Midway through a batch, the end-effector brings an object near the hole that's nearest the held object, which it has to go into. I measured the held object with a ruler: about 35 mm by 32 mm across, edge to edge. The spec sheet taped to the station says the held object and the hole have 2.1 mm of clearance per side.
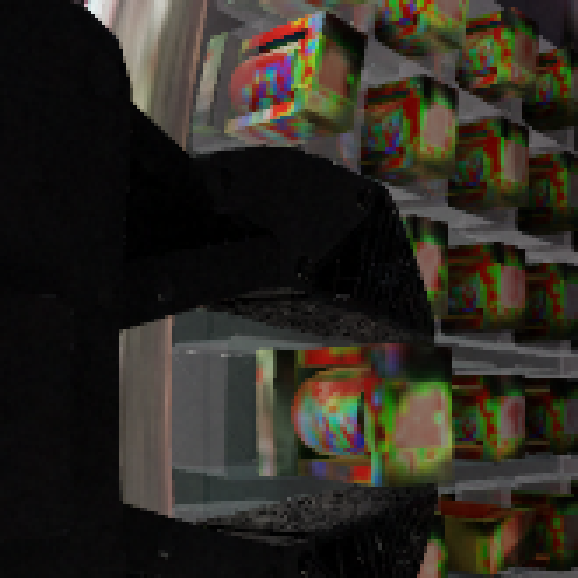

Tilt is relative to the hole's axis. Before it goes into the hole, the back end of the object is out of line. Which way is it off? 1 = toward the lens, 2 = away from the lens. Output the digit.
1

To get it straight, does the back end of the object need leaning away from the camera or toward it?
Away from the camera

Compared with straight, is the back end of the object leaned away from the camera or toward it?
Toward the camera

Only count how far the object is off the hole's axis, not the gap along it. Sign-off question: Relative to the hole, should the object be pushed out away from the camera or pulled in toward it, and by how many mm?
Out away from the camera, 4.8 mm

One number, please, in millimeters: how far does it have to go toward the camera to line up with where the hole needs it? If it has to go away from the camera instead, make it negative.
-4.8 mm

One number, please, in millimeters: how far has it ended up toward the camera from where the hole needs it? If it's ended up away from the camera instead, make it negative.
+4.8 mm
